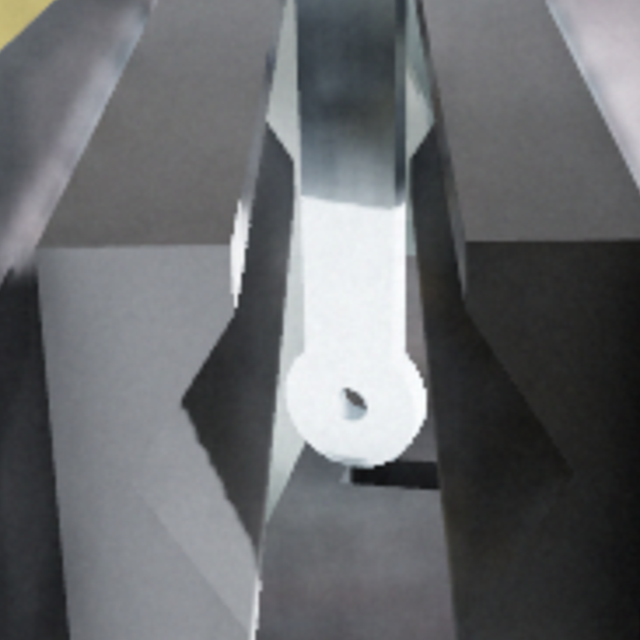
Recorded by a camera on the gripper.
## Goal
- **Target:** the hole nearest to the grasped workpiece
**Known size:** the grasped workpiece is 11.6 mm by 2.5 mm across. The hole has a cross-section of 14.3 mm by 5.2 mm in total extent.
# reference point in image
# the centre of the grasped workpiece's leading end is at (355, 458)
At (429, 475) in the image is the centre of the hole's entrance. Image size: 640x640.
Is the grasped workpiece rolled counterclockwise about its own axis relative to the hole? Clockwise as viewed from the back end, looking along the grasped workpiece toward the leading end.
No
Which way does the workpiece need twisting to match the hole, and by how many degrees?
Counterclockwise, 12°
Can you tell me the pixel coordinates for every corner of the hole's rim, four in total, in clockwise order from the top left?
(350, 456), (518, 468), (513, 496), (339, 483)
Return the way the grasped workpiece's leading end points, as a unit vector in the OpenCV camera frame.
[0.02, 0.90, 0.44]
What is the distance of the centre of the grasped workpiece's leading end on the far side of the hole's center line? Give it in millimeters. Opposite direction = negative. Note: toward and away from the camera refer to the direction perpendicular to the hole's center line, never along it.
3
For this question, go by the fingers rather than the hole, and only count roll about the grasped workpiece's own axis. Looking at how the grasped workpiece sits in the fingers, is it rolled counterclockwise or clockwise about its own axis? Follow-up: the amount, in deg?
Clockwise, 22°
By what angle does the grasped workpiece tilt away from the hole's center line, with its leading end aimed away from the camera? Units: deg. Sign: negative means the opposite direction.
4
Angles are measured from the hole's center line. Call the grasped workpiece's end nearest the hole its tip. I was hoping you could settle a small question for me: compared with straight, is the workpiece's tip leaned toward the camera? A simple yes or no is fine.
No
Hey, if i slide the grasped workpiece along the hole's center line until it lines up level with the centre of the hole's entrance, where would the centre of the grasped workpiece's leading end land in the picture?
(355, 460)
